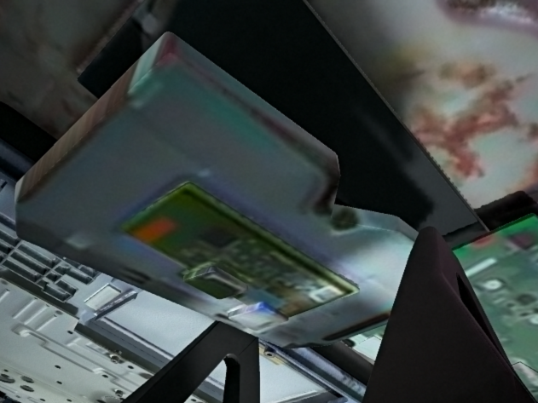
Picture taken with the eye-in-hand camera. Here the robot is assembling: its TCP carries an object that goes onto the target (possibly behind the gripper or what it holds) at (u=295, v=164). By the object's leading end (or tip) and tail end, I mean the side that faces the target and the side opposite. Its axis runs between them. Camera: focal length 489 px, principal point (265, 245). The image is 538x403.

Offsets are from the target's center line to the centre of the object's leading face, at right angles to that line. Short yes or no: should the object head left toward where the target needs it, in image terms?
No
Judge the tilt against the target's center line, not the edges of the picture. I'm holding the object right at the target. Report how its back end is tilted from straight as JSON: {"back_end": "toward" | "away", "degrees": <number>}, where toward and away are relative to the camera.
{"back_end": "away", "degrees": 5}
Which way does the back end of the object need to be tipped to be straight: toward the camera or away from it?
The back end needs to be tipped toward the camera.
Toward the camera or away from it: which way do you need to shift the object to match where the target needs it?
Toward
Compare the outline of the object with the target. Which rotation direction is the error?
Clockwise
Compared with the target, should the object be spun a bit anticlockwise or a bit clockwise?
anticlockwise
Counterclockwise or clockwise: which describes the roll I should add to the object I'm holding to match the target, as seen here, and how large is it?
Counterclockwise, 2°.
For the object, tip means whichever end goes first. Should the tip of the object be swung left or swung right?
It should be swung right.
